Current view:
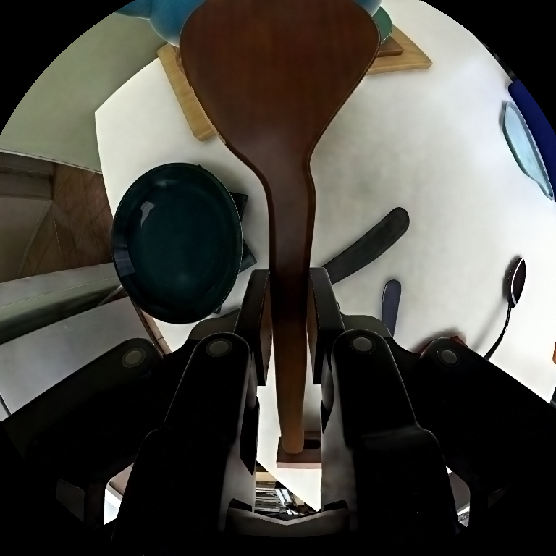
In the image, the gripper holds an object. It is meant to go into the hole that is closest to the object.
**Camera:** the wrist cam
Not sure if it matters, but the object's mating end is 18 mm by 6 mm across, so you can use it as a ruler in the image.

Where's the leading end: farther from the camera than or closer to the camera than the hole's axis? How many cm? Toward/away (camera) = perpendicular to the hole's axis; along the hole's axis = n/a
Closer, 0.95 cm

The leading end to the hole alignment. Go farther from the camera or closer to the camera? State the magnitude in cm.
Farther, 0.95 cm
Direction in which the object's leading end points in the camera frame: [0.05, 0.90, 0.43]
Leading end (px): (293, 451)
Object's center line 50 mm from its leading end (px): (293, 432)

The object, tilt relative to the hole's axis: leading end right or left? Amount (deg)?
0 deg

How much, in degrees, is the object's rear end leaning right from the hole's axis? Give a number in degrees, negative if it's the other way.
0
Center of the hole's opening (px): (307, 444)

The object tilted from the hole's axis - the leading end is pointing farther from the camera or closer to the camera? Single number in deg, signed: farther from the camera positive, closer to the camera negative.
0

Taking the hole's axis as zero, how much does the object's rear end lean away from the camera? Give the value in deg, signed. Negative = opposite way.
0
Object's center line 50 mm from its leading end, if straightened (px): (294, 432)
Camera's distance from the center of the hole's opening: 23.1 cm
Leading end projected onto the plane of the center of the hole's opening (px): (293, 451)
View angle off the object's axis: 18 deg

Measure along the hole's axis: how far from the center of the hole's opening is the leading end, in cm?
Hard to tell from this far: probably 0.00 to 0.40 cm. A closer look would help.
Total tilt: 1 deg
